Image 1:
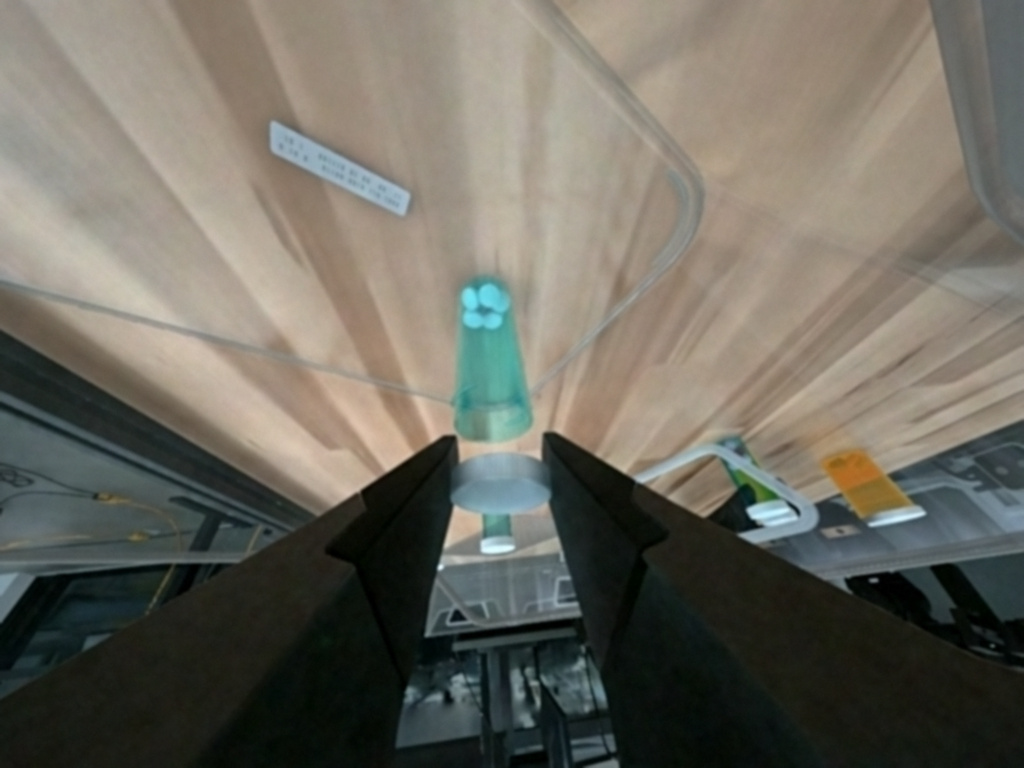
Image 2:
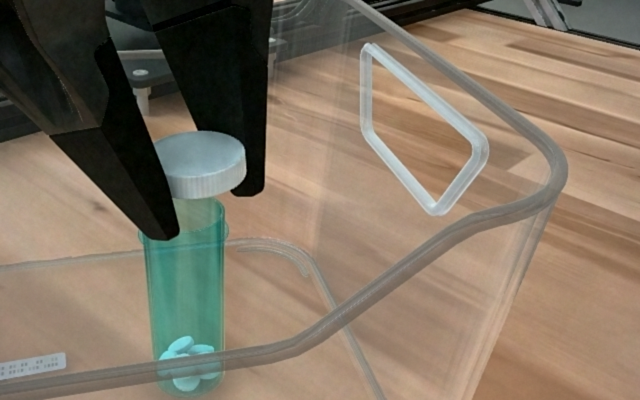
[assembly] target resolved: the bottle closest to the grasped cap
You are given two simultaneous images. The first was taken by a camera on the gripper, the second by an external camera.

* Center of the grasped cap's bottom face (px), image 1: x=500, y=474
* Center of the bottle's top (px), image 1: x=494, y=424
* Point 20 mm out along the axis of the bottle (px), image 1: x=499, y=495
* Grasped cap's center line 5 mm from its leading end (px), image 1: x=501, y=492
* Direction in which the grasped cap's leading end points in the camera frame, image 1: [-0.04, -0.76, 0.65]
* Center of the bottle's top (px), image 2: x=183, y=210
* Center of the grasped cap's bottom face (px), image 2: x=195, y=174
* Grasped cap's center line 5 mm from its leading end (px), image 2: x=194, y=157
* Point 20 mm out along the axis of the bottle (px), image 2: x=180, y=144
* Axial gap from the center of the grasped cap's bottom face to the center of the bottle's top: 13 mm
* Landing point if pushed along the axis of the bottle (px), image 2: x=197, y=216
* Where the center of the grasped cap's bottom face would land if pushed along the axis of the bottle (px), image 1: x=497, y=433
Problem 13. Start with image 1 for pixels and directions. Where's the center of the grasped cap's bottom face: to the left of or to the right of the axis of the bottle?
Right
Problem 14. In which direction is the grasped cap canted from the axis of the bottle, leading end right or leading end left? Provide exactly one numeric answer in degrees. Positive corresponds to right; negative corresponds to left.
3
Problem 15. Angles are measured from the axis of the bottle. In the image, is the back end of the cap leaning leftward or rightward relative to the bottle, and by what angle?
Leftward, 3°
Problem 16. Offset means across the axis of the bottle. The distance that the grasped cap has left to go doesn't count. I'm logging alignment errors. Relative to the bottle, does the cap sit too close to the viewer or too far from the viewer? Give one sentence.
It sits too far from the viewer.
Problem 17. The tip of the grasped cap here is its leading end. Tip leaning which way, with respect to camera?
Away from the camera.
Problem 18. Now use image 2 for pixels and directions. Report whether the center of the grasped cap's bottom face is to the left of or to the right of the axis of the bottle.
Right
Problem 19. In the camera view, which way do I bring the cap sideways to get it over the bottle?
To the left
